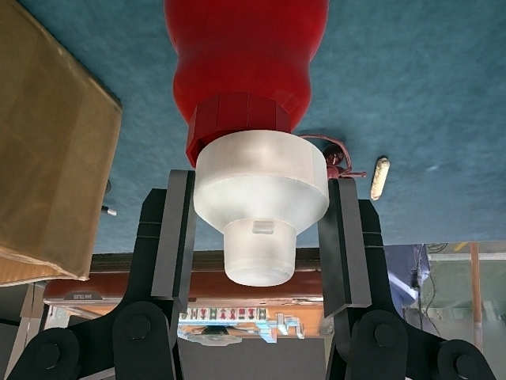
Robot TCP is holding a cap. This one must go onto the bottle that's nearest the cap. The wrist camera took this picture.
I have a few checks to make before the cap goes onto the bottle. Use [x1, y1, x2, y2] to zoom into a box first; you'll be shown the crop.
[80, 70, 370, 360]
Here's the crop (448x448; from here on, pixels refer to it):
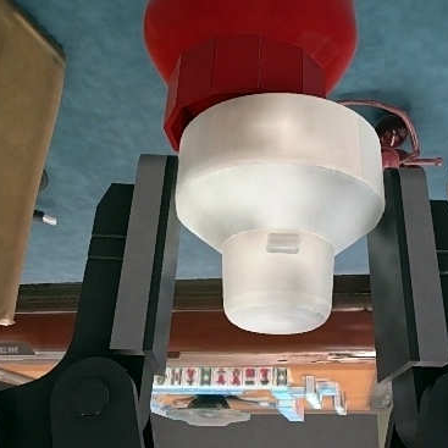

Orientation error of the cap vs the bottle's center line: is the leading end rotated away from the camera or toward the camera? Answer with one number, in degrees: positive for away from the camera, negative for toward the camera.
+1

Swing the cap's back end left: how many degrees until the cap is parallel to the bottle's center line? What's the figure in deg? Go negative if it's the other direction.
0

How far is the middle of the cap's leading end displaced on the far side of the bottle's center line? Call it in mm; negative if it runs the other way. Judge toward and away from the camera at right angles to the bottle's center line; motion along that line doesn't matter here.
-2.6

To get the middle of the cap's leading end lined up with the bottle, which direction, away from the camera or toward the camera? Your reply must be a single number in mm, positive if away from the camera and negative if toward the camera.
+2.6

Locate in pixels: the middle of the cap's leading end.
(279, 152)

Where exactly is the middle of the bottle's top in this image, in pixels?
(246, 136)

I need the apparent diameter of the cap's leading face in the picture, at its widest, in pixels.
199 px

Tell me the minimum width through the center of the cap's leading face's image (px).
106 px

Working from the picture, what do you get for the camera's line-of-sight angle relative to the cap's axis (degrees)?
58 degrees

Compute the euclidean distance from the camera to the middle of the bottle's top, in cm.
12.6 cm

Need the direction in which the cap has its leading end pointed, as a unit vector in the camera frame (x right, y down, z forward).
[0.02, -0.88, 0.47]

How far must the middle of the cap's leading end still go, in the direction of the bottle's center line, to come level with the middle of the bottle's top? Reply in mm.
5.2 mm

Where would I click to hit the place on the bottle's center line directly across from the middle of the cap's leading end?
(245, 157)
